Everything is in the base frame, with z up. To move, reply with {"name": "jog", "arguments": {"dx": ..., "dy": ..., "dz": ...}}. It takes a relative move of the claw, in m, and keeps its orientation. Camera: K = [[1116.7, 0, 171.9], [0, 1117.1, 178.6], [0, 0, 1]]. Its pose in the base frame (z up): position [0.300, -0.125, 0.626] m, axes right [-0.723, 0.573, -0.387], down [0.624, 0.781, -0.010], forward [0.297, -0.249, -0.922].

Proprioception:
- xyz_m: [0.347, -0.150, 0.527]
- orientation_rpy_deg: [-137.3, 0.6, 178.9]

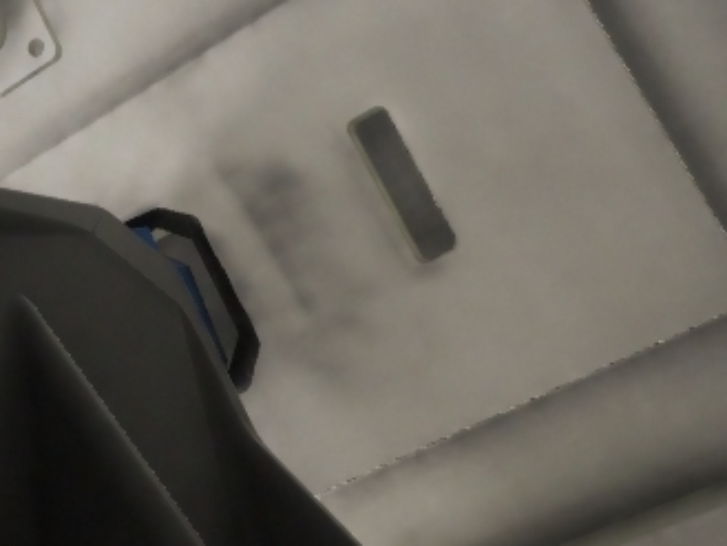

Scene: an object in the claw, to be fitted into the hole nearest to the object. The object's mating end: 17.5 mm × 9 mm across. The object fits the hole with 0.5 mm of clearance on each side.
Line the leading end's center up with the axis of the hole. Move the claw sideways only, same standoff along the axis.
{"name": "jog", "arguments": {"dx": -0.001, "dy": -0.002, "dz": 0.000}}

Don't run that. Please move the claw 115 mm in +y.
{"name": "jog", "arguments": {"dx": 0.000, "dy": 0.115, "dz": 0.000}}

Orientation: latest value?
[-137.3, 0.6, 178.9]
